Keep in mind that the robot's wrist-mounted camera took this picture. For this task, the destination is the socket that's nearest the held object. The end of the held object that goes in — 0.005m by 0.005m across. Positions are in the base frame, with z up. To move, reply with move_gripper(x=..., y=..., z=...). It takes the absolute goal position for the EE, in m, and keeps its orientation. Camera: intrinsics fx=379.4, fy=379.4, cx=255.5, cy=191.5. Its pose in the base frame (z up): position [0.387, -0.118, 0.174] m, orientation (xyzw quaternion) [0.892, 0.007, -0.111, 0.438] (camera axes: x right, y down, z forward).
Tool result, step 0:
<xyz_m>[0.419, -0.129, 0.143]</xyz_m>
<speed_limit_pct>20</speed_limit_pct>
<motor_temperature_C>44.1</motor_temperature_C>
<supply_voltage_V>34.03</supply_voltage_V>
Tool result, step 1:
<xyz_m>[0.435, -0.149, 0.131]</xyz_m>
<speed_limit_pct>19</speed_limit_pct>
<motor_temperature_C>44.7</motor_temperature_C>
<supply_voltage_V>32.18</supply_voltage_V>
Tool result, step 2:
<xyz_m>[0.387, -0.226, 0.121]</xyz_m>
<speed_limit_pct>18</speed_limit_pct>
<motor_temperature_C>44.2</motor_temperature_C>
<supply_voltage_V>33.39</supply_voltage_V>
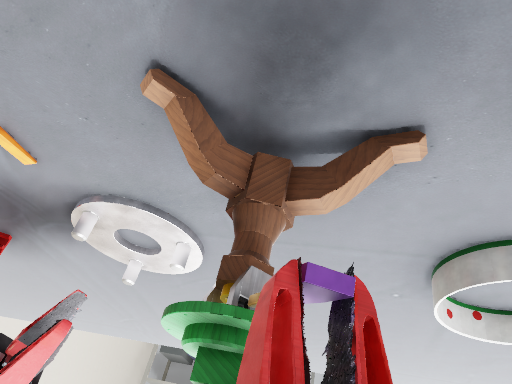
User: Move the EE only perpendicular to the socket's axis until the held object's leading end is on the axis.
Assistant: move_gripper(x=0.387, y=-0.226, z=0.121)
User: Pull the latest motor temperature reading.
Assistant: 44.2 C
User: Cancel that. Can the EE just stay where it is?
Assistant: move_gripper(x=0.387, y=-0.226, z=0.121)
